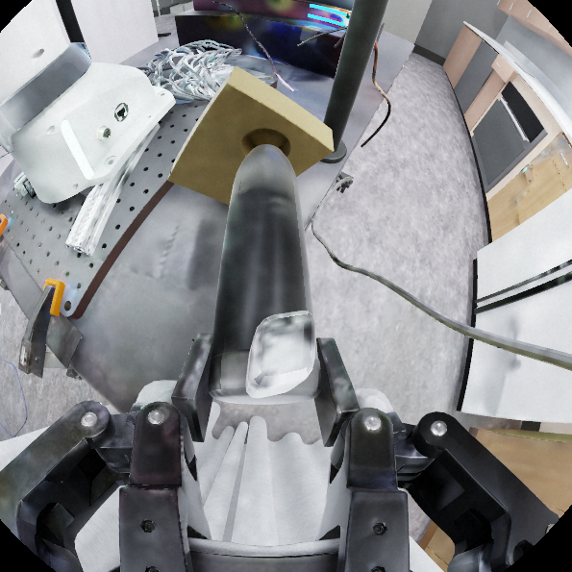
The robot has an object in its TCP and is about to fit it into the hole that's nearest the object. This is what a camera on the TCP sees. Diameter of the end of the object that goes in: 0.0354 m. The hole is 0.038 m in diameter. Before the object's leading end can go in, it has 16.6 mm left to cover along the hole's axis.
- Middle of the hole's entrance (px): x=265, y=147
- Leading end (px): x=266, y=158
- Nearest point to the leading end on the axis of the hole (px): x=263, y=162
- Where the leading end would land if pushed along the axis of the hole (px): x=268, y=143
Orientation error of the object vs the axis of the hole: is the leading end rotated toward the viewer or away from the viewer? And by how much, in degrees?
14.7° away
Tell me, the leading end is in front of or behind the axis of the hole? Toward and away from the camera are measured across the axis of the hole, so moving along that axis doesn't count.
In front
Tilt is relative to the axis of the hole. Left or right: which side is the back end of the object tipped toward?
Right
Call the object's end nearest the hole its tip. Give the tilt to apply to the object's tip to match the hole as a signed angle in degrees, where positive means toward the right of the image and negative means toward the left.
+3.3°
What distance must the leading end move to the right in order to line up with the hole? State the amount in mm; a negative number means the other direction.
-1.5
